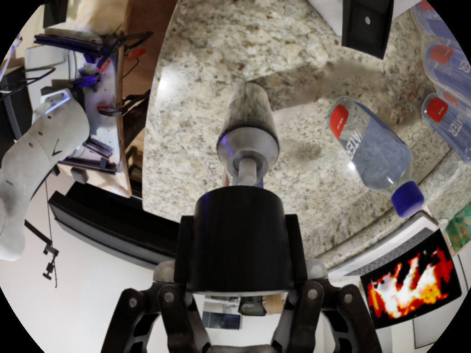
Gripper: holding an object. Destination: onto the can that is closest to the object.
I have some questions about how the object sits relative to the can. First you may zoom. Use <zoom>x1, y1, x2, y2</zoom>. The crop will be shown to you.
<zoom>160, 130, 300, 270</zoom>
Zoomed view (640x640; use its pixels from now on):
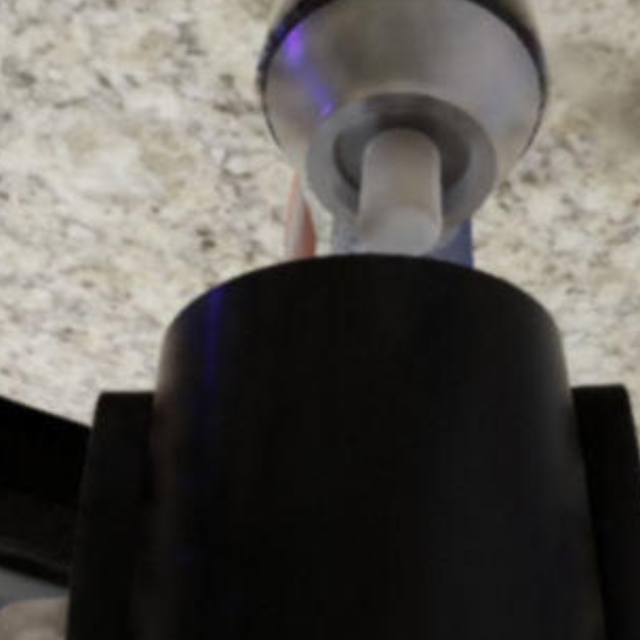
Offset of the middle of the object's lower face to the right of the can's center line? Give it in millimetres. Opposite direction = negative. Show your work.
Leading end at (362, 373), can at (399, 235)
Gap along the axis ≈ 22.2 mm
Pushed straight on, it lands at (370, 248)
Its miss has a component of 28.8 px to the left
Scale that way ≈ 6.93 px/mm
Offset = 28.8 / 6.93 = 4.2 mm
So: -4.2
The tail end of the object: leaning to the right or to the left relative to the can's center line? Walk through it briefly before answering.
Leading end at (362, 373)
30 mm back along its center line: (366, 603)
If it were straight, that would be at (346, 596)
The difference has a component of 20.0 px to the right
At about 9.14 px/mm, that's 20.0 / 9.14 = 2.2 mm
Its tail end leans asin(2.2 / 30) = 4° that way, so its leading end points to the left
So: right
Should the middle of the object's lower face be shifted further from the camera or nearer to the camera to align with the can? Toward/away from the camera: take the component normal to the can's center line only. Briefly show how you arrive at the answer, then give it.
Leading end at (362, 373), can at (399, 235)
Gap along the axis ≈ 22.2 mm
Pushed straight on, it lands at (370, 248)
Its miss has a component of 14.5 px further from the camera
Scale that way ≈ 4.82 px/mm
Offset = 14.5 / 4.82 = 3.0 mm
So: nearer
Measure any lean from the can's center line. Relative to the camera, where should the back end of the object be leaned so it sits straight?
Toward the camera
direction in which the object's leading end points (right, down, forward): [-0.01, -0.76, 0.65]
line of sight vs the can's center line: 45°
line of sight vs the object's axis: 61°
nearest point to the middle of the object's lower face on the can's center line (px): (395, 361)
